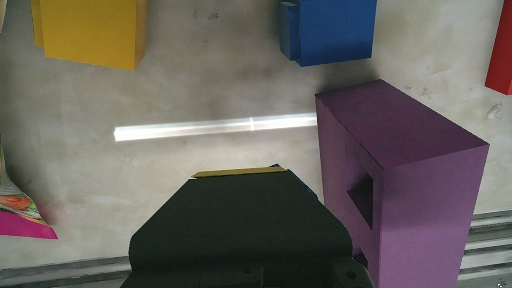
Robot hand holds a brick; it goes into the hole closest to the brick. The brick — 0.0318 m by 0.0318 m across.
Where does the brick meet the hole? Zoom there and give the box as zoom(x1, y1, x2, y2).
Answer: zoom(250, 100, 410, 260)
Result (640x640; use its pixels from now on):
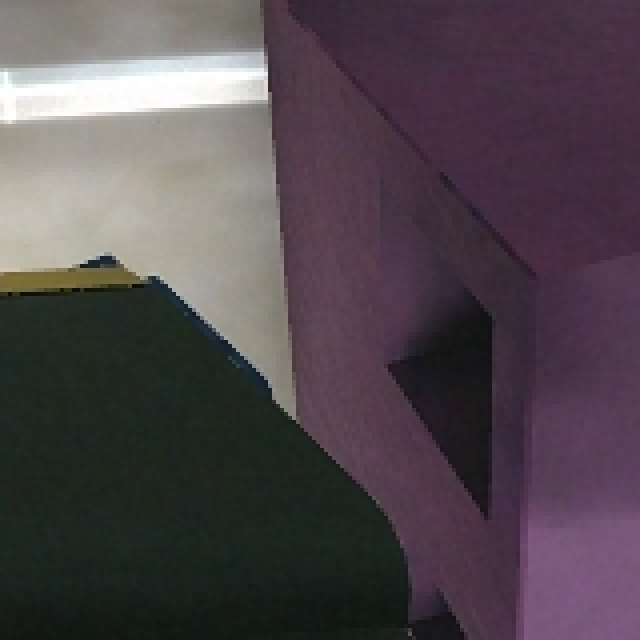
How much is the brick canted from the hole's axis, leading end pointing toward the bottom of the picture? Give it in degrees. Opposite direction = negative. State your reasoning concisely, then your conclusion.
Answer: Leading end at (201, 398)
10 mm back along its center line: (138, 426)
If it were straight, that would be at (127, 416)
The difference has a component of 12.5 px toward the bottom of the picture
At about 7.84 px/mm, that's 12.5 / 7.84 = 1.6 mm
Its rear end leans asin(1.6 / 10) = 9° that way, so its leading end points toward the top of the picture
Answer: -9
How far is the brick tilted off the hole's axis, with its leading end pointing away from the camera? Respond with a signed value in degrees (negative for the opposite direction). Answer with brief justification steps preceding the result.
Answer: If it were straight, the brick would be seen about 82° from end-on
It's seen about 61° from end-on
Its rear end leans 82 - 61 = 21° nearer to the camera, so its leading end points further from the camera
Answer: +21
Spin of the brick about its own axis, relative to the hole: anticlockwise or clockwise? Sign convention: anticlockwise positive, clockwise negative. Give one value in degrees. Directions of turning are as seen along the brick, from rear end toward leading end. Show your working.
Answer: Across its leading end, its midline runs from (143, 340) to (266, 465)
Matched to the hole, that would run from (142, 349) to (267, 455)
So it's rolled about 7° clockwise
Answer: -7
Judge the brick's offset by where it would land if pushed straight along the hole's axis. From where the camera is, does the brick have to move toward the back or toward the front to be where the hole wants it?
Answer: front
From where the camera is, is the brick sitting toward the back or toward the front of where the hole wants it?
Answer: back
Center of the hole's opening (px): (432, 345)
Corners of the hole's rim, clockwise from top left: (378, 178), (493, 319), (489, 525), (385, 365)
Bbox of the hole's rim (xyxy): [378, 178, 493, 525]
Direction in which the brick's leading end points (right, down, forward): [0.86, -0.28, 0.42]
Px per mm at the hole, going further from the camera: 2.5
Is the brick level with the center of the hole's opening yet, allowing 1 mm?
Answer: No
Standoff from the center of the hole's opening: 30.2 mm
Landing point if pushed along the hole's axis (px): (420, 346)
